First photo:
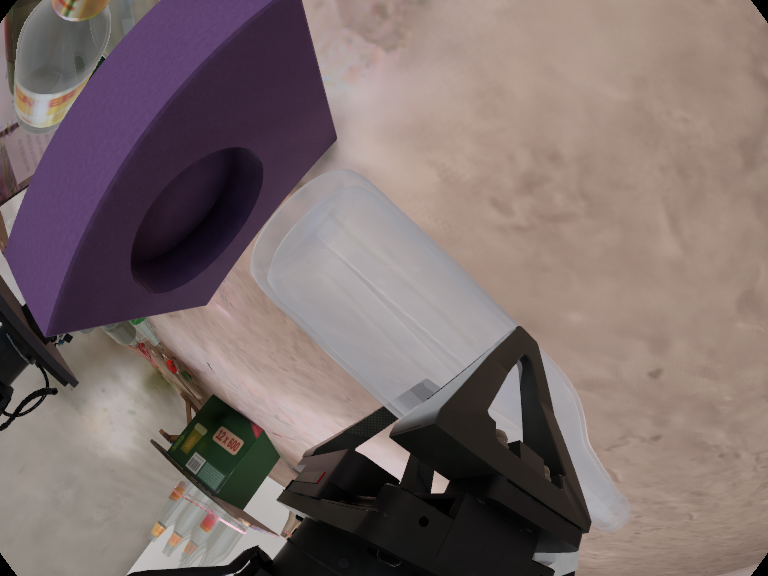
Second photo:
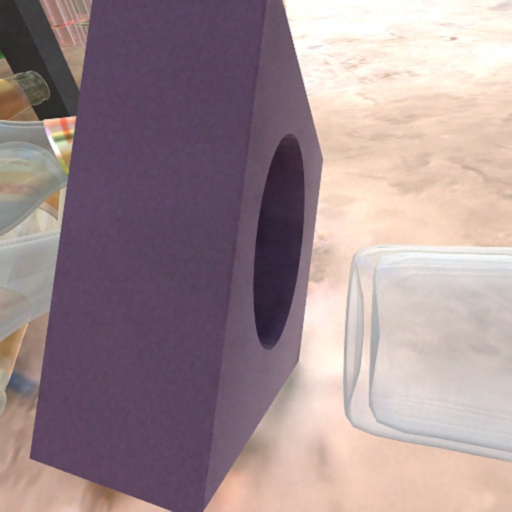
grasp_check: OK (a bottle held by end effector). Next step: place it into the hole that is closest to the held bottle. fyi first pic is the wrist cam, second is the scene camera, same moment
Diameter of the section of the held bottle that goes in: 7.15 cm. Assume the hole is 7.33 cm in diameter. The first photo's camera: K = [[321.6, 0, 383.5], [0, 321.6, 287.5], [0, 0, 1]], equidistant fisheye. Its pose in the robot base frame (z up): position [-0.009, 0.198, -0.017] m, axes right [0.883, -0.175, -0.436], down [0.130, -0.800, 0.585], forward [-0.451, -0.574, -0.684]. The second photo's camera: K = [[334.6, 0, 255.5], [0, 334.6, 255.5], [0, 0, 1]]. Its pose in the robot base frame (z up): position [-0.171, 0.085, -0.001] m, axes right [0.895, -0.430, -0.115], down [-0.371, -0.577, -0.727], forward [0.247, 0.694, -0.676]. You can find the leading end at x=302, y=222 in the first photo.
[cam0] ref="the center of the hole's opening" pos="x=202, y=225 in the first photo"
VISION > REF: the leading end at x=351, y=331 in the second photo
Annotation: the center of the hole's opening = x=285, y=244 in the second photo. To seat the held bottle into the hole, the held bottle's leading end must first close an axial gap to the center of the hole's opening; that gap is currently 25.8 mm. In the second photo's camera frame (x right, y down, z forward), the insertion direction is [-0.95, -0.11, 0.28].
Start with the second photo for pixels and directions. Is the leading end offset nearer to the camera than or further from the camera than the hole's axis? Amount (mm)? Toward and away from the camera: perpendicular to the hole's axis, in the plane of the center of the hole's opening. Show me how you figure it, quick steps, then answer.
The second photo: leading end at x=351, y=331, hole at x=285, y=244
The first photo: leading end at x=302, y=222, hole at x=202, y=225
Let g be the gap along the axis, d the offset away from the second photo's camera, and s the offset downward in the second photo
s ≈ 29.2 mm
In the second photo it looks 30.2 mm out along the axis: 0.98 g + 0.2 d - 0.03 s = 30.2
In the first photo it looks -33.1 mm across the axis (down is positive): -0.98 d - 0.18 s = -33.1
Solving: g = 25.9 mm, d = 28.4 mm
Final answer: Further, 28.4 mm
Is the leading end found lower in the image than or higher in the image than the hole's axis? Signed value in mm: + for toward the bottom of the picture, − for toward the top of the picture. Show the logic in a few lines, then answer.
Leading end at x=351, y=331, hole at x=285, y=244
Gap along the axis ≈ 25.8 mm
Pushed straight in, it lands at x=288, y=320
Its miss has a component of 75.1 px toward the bottom of the picture
Scale that way ≈ 2.57 px/mm
Offset = 75.1 / 2.57 = 29.2 mm
Final answer: 29.2
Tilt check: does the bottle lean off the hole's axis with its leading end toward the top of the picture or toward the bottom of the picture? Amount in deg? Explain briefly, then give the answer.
Leading end at x=351, y=331
30 mm back along its center line: x=434, y=340
If it were straight, that would be at x=433, y=345
The difference has a component of 5.5 px toward the top of the picture
At about 2.69 px/mm, that's 5.5 / 2.69 = 2.0 mm
Its rear end leans asin(2.0 / 30) = 4° that way, so its leading end points toward the bottom of the picture
Final answer: Down, 4 deg
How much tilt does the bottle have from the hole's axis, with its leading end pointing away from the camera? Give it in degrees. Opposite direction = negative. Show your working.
If it were straight, the bottle would be seen about 91° from end-on
It's seen about 86° from end-on
Its rear end leans 91 - 86 = 5° nearer to the camera, so its leading end points further from the camera
Final answer: 5
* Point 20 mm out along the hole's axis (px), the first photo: x=233, y=254
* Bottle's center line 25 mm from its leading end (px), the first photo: x=338, y=257
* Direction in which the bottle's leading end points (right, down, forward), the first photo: [-0.72, -0.69, 0.02]
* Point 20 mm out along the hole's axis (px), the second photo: x=343, y=250
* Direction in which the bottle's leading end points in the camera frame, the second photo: [-0.94, -0.03, 0.35]
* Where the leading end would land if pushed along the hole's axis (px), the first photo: x=264, y=191
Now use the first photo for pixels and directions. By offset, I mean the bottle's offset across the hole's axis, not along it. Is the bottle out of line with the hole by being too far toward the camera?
No
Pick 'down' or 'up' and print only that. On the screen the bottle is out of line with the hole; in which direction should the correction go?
down
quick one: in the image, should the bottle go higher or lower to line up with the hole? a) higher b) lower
b
